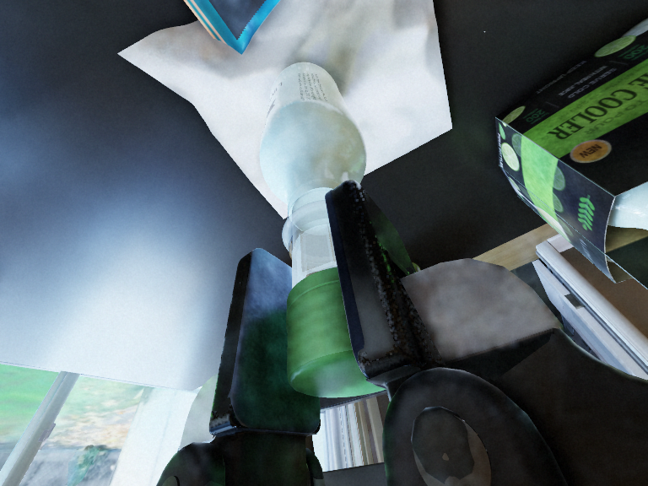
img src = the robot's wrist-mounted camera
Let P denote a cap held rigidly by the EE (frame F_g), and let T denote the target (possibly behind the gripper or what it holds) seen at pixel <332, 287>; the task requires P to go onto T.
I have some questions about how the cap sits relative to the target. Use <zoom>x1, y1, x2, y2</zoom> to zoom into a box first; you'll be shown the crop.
<zoom>230, 230, 420, 420</zoom>
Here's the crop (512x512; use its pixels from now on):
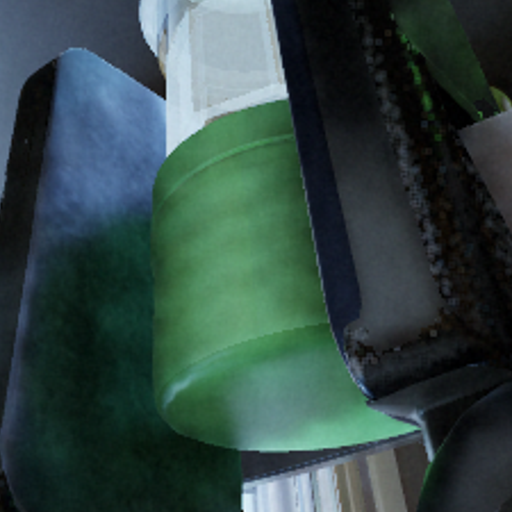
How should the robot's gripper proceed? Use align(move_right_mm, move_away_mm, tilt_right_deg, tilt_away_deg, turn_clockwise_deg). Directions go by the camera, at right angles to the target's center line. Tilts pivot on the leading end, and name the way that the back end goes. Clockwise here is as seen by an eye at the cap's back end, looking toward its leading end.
align(-1.6, 1.7, 1, 1, 0)
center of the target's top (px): (276, 154)
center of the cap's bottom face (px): (300, 189)
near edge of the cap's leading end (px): (286, 96)
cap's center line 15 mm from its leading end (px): (329, 368)
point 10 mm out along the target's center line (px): (291, 251)
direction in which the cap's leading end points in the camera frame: [-0.09, -0.70, 0.71]
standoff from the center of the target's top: 5 mm
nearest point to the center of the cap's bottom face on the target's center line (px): (283, 202)
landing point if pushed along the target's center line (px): (291, 141)
